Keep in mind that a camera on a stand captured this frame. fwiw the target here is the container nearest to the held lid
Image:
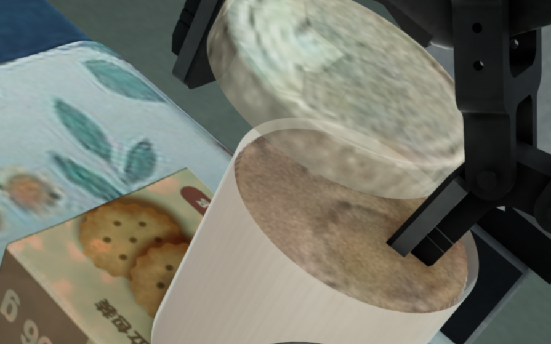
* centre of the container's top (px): [356, 211]
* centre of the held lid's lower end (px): [336, 95]
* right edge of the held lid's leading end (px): [452, 173]
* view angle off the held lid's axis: 62°
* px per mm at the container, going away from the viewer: 1.9
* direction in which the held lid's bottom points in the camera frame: [-0.46, 0.70, 0.55]
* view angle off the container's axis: 57°
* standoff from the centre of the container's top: 21.4 mm
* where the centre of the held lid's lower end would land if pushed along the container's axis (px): [305, 150]
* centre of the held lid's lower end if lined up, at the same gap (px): [391, 156]

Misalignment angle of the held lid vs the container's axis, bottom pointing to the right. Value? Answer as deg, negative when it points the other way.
-3

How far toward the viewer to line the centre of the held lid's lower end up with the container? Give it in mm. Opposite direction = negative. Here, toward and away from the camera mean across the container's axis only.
14.5

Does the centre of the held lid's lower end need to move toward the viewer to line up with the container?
yes

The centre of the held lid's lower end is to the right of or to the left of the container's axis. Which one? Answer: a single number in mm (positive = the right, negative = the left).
-22.3

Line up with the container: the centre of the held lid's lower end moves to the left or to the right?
right

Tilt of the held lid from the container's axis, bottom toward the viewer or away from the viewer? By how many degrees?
1° away
